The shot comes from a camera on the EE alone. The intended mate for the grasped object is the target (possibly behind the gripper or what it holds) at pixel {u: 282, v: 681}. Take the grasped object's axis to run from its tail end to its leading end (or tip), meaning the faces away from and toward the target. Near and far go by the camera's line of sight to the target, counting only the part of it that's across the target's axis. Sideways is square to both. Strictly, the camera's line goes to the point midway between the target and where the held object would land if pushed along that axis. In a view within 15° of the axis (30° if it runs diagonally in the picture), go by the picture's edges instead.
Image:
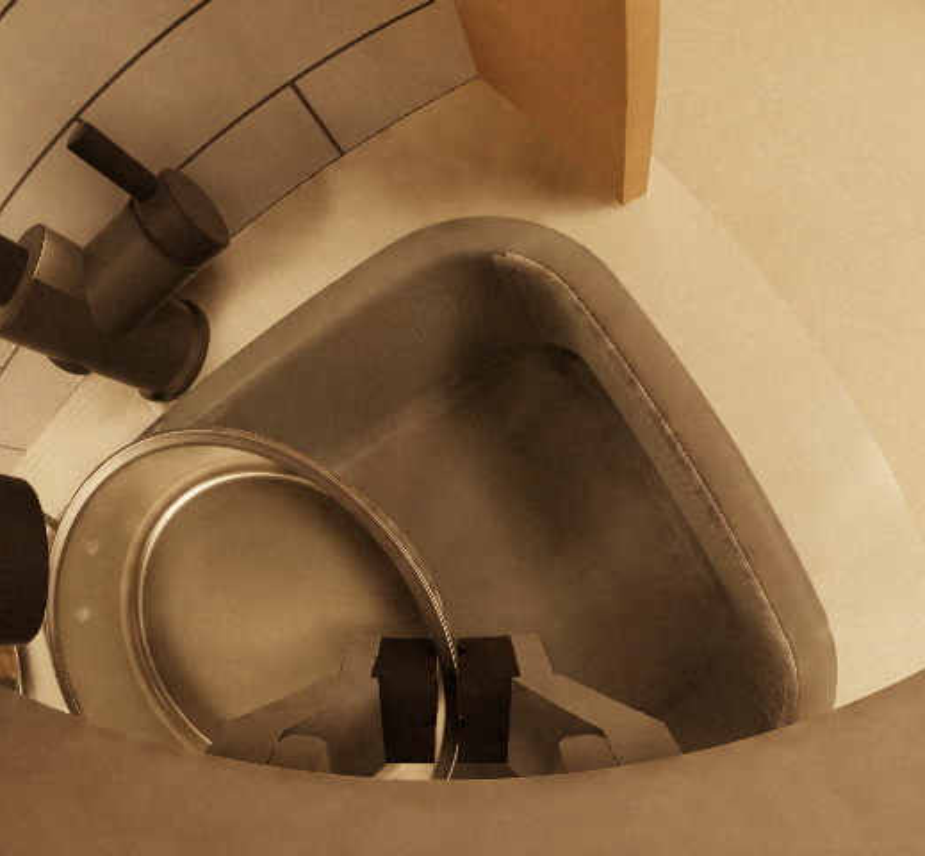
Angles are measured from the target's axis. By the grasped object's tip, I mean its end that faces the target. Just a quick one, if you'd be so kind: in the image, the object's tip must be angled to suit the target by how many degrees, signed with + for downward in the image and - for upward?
+9°
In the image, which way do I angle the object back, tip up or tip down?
Tip down
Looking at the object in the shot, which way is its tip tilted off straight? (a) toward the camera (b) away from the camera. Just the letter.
b
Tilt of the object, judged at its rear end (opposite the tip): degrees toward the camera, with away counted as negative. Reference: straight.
7°
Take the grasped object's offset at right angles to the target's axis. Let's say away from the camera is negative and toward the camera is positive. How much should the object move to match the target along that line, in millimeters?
-8 mm
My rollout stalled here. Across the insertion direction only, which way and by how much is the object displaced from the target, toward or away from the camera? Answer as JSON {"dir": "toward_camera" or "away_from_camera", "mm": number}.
{"dir": "toward_camera", "mm": 8}
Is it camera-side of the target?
Yes.
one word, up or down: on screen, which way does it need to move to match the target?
down
